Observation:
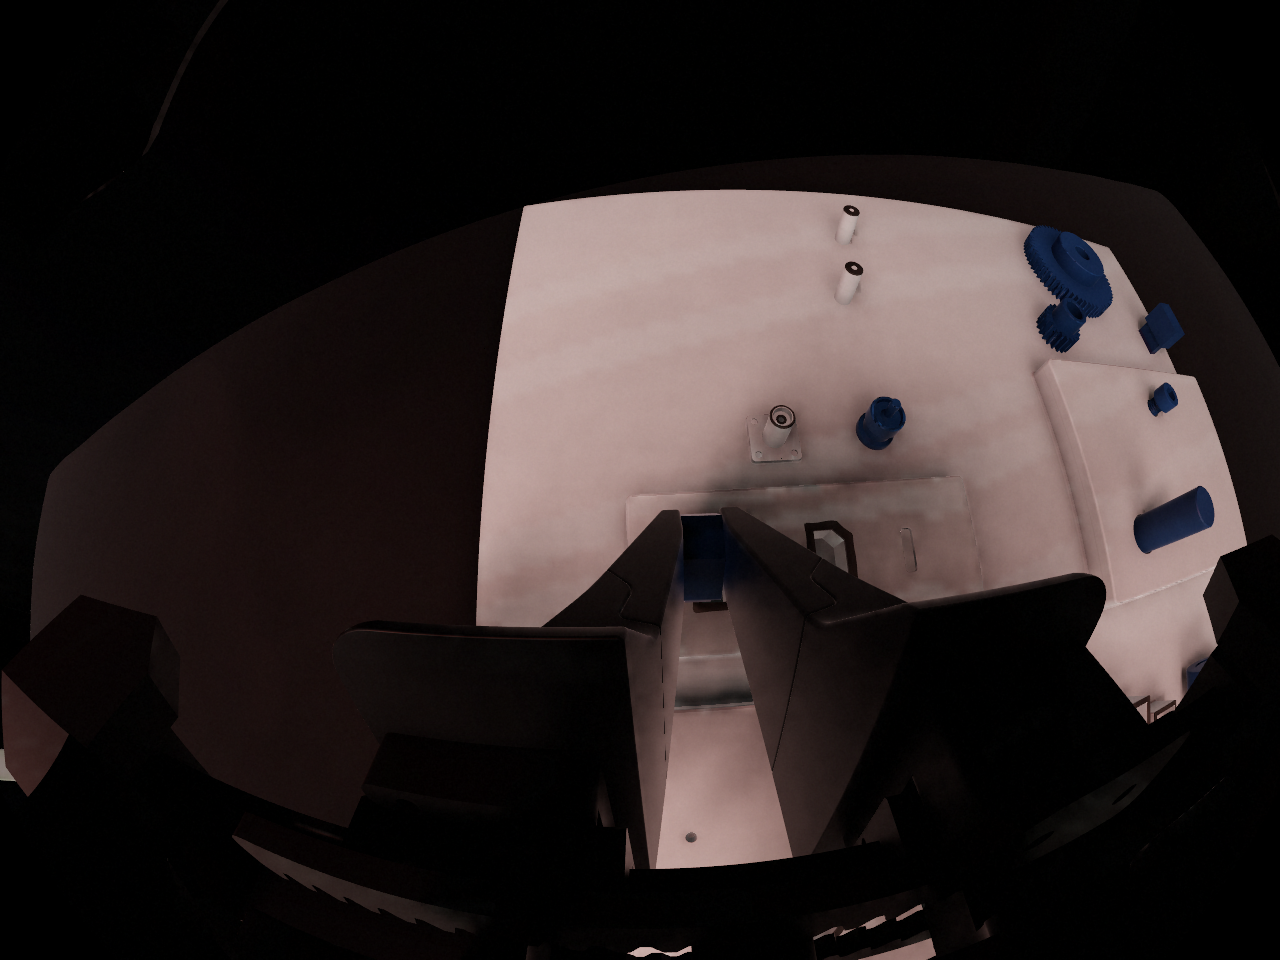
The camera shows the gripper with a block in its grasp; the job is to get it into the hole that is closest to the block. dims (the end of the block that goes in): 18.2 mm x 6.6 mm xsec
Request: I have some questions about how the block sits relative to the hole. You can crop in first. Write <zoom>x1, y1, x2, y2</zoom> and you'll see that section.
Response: <zoom>630, 500, 790, 660</zoom>
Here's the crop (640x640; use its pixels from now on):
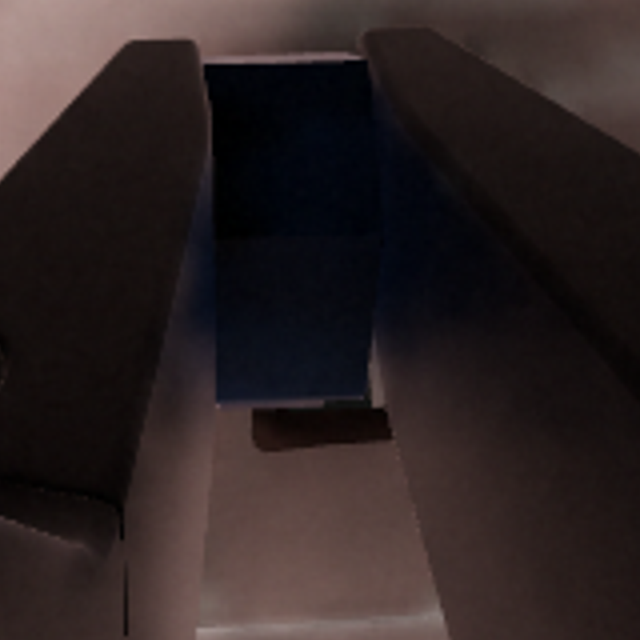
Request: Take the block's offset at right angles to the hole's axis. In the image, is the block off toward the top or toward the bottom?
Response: Bottom
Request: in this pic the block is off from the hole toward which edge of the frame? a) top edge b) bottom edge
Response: b
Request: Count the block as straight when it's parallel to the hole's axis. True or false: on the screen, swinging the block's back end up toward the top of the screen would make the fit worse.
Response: True
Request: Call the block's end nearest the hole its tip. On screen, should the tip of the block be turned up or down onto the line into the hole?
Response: up
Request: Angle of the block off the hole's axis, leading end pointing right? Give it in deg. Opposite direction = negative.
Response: -1
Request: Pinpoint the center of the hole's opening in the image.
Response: [328, 279]
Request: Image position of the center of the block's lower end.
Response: [265, 270]
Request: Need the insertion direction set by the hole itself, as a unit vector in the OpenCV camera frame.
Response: [0.07, 0.35, 0.93]
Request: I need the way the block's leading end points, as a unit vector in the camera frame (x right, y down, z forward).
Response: [0.05, 0.42, 0.91]
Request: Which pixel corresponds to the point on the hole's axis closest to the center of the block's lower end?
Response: [347, 234]
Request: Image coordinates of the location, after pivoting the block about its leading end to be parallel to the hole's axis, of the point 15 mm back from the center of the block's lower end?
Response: [276, 223]
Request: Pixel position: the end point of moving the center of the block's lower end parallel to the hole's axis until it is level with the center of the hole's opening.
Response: [255, 311]
